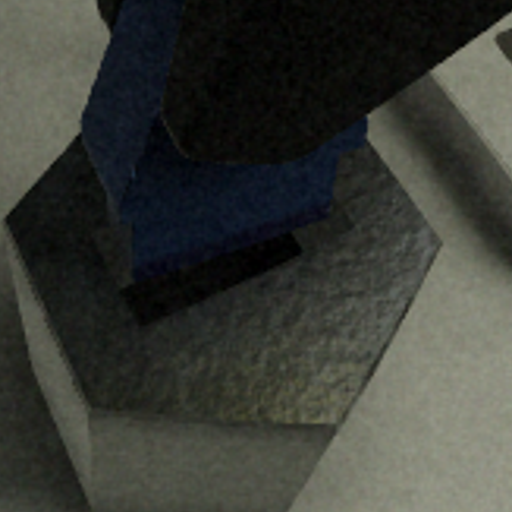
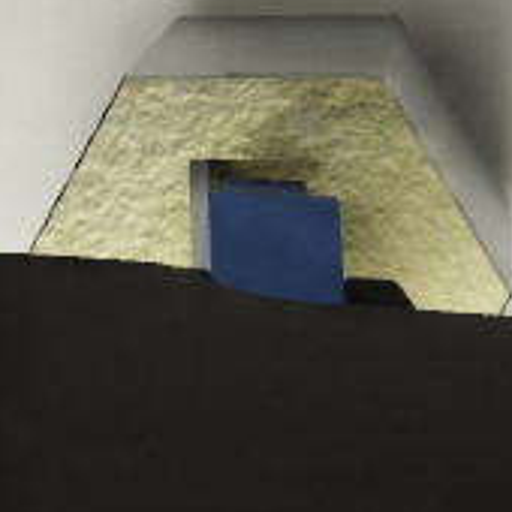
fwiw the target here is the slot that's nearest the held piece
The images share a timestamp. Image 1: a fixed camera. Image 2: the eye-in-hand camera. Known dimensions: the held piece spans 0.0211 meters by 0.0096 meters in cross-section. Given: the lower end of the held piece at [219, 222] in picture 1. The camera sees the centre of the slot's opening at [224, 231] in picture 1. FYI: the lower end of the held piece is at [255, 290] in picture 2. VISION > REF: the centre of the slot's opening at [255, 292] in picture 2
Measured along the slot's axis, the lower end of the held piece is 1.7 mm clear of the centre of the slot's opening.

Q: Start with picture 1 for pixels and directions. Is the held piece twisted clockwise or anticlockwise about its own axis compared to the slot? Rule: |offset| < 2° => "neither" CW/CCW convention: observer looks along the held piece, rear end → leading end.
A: Clockwise
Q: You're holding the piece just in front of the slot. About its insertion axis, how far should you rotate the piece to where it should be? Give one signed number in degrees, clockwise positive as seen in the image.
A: -5.2°
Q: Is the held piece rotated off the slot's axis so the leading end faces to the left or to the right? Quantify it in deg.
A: 2.7° right
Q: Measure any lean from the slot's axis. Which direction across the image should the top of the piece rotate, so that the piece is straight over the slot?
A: Right
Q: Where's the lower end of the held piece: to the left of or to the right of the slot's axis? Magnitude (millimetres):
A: 0.5 mm left
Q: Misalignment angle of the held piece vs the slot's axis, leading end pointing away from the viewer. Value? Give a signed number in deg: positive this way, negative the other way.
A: -8.4
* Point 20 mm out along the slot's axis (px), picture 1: [243, 82]
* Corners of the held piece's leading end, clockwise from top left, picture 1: [108, 226], [295, 166], [328, 217], [134, 283]
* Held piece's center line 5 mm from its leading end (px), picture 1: [222, 182]
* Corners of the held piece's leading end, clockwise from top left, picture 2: [221, 176], [305, 181], [288, 402], [205, 397]
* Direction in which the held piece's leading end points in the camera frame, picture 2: [0.02, -0.25, 0.97]
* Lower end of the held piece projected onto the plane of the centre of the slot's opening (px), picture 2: [257, 285]
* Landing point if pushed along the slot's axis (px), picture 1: [218, 232]
